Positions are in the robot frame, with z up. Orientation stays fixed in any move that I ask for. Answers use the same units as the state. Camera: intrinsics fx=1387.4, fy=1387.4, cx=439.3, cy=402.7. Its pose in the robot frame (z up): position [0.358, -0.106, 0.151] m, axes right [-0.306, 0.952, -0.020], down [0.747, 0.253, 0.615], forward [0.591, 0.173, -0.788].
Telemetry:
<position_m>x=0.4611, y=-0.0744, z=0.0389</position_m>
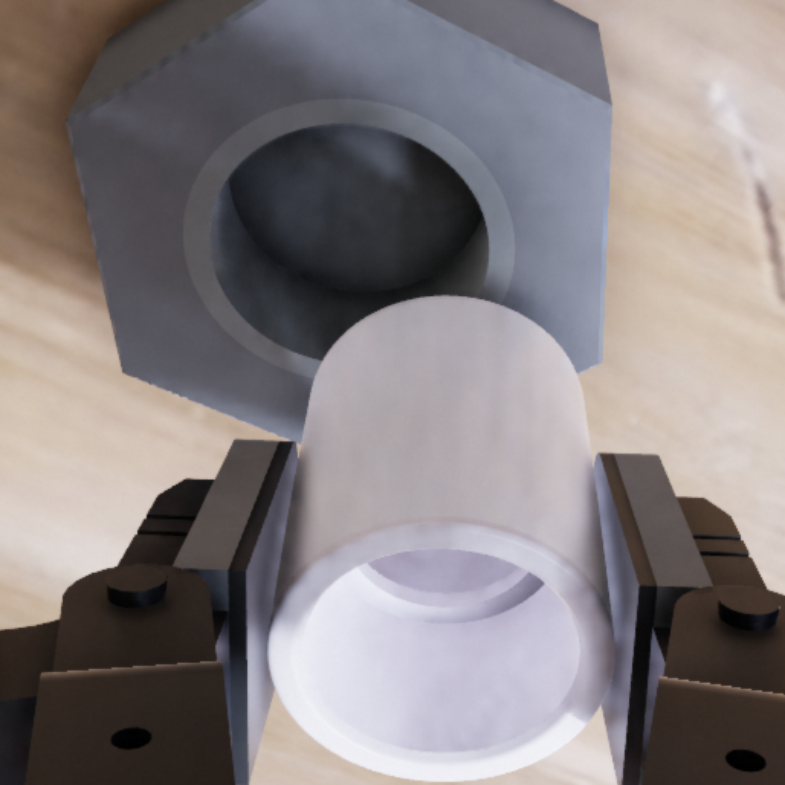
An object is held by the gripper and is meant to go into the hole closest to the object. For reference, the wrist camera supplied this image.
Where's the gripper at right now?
x=0.4611, y=-0.0744, z=0.0389
